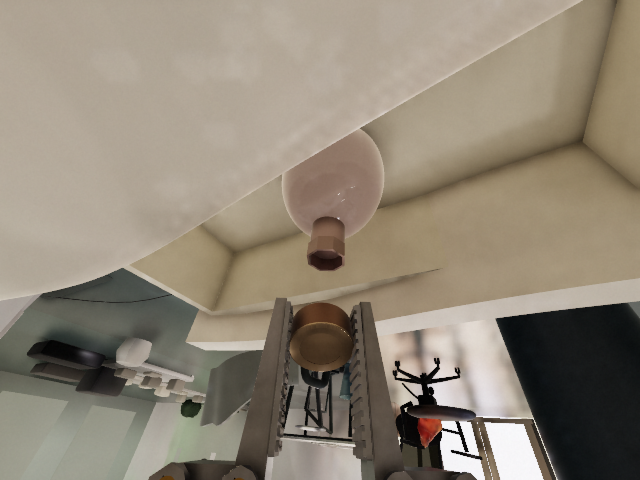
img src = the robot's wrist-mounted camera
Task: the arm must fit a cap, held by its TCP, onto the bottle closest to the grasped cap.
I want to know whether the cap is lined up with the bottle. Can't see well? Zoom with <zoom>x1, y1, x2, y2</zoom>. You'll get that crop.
<zoom>240, 220, 400, 380</zoom>
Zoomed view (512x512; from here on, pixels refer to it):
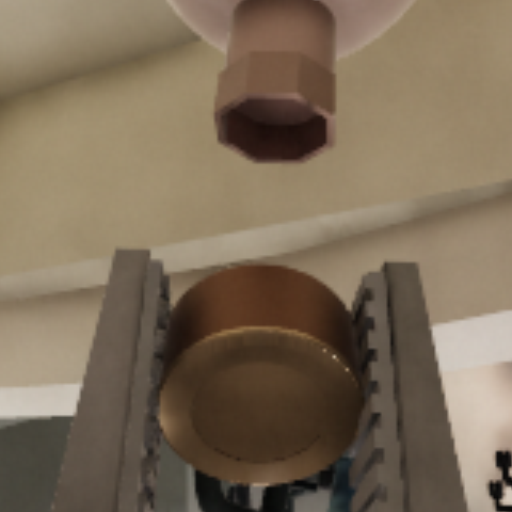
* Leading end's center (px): (259, 338)
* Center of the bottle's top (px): (274, 130)
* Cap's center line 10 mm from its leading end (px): (260, 388)
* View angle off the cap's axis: 42 deg
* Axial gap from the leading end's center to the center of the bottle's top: 39.8 mm
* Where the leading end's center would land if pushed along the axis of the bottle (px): (276, 129)
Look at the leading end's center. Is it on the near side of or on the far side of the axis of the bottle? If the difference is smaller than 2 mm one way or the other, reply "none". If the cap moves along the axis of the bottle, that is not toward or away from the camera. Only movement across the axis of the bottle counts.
none
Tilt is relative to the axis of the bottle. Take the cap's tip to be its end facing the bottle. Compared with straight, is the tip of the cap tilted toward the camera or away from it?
The tip is tilted 26° away from the camera.
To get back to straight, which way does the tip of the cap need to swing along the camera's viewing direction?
Toward the camera
